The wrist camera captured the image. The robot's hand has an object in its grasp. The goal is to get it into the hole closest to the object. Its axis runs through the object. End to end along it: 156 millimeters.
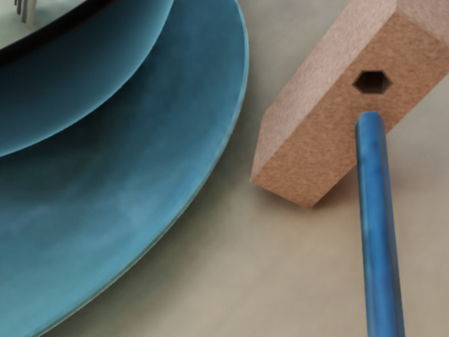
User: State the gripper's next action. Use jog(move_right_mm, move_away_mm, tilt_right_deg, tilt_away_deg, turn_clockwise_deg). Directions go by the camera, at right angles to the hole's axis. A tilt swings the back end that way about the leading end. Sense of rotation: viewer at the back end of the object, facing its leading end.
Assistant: jog(0.0, 0.8, -6, 3, 0)
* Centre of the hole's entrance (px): x=372, y=82
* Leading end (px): x=369, y=119
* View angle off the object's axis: 41 deg
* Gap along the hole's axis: 14.9 mm
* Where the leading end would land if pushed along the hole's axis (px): x=372, y=80
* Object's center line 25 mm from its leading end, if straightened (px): x=362, y=193
